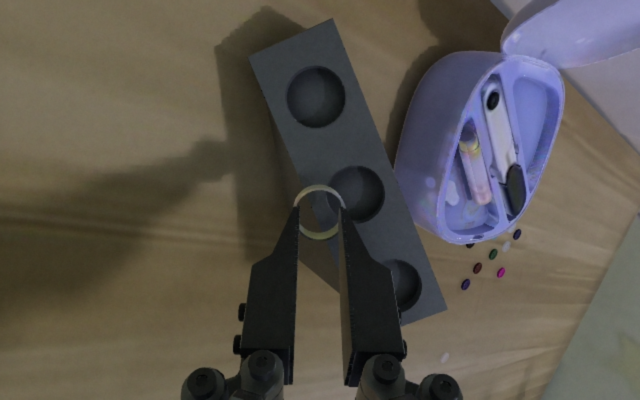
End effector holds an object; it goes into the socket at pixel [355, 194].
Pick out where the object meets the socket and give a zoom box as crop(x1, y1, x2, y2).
crop(220, 100, 410, 290)
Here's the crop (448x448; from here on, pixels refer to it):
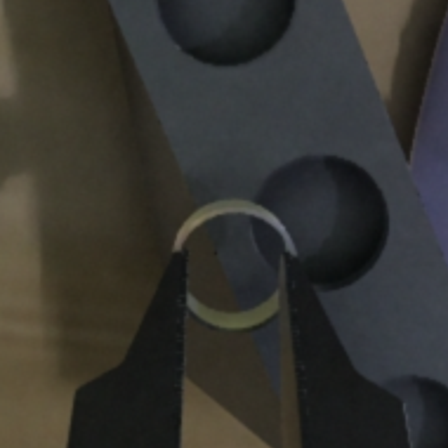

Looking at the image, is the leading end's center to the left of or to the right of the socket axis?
Left

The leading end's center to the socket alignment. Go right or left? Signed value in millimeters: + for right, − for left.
14.4

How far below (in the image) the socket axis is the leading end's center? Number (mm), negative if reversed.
4.5

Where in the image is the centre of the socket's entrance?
(319, 223)

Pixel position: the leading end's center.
(232, 259)

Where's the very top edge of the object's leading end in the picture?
(232, 199)

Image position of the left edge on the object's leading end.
(172, 259)

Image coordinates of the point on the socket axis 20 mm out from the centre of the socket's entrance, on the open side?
(324, 242)

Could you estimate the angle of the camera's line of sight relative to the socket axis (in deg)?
9°

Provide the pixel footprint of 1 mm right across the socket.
5.9

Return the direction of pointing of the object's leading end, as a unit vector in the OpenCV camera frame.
[-0.04, -0.14, 0.99]

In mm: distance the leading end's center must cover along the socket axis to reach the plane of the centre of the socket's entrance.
Unclear from nearly end-on: roughly 0 to 18 mm. A look from the side would settle it.

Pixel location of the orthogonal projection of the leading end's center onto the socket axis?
(321, 232)

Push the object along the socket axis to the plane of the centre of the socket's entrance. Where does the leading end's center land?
(234, 249)

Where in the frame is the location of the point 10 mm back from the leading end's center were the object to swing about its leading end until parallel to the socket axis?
(229, 270)
